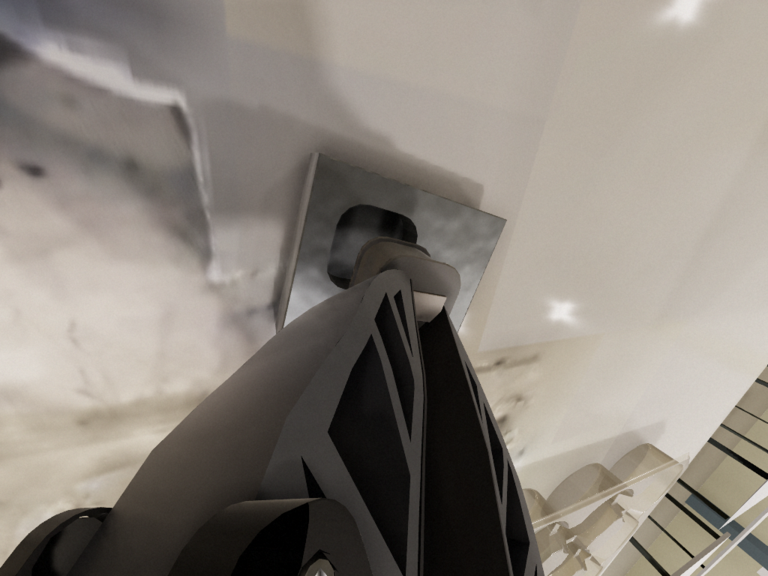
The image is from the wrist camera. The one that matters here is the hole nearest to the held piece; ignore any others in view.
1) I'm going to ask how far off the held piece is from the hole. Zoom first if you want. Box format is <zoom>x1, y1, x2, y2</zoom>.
<zoom>260, 180, 450, 370</zoom>
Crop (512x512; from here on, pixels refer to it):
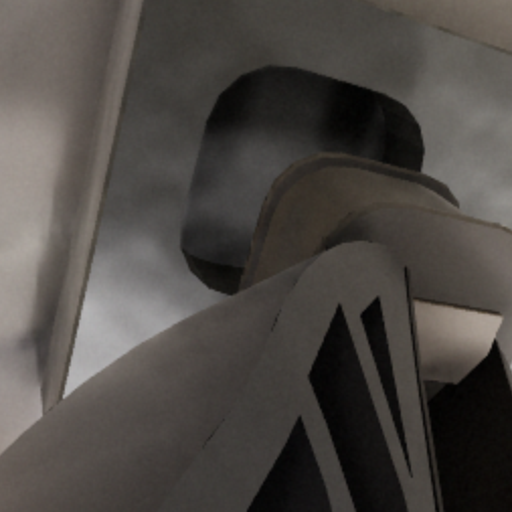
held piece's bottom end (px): (350, 264)
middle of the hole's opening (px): (307, 197)
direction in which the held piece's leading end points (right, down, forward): [-0.32, -0.41, 0.86]

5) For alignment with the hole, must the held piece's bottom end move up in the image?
yes

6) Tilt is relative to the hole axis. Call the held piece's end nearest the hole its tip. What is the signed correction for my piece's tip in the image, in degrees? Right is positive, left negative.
-3°

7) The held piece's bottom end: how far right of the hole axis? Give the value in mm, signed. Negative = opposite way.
+2

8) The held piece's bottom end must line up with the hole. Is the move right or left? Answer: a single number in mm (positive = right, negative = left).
-2
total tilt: 3°
